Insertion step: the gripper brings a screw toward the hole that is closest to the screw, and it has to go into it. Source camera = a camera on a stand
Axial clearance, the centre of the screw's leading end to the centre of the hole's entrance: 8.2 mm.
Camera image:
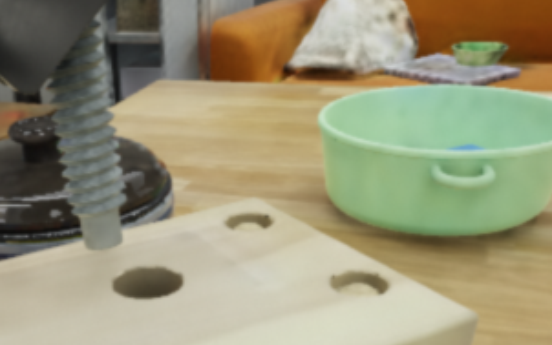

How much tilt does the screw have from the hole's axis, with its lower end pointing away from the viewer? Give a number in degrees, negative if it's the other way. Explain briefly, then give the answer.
If it were straight, the screw would be seen about 67° from end-on
It's seen about 74° from end-on
Its top leans 74 - 67 = 7° away from the viewer, so its lower end points toward the viewer
Final answer: -7
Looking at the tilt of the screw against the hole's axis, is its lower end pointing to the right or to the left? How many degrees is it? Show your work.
Lower end at [104, 245]
30 mm back along its center line: [76, 76]
If it were straight, that would be at [88, 77]
The difference has a component of 13.5 px to the left
At about 5.89 px/mm, that's 13.5 / 5.89 = 2.3 mm
Its top leans asin(2.3 / 30) = 4° that way, so its lower end points to the right
Final answer: 4° right
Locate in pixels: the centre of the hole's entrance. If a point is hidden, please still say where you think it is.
[147, 281]
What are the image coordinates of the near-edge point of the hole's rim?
[149, 298]
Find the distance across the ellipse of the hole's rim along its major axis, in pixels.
71
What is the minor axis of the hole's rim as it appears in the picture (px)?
32
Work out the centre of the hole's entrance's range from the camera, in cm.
14.4 cm
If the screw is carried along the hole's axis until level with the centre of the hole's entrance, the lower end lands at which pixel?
[107, 283]
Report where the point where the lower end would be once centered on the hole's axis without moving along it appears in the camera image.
[145, 243]
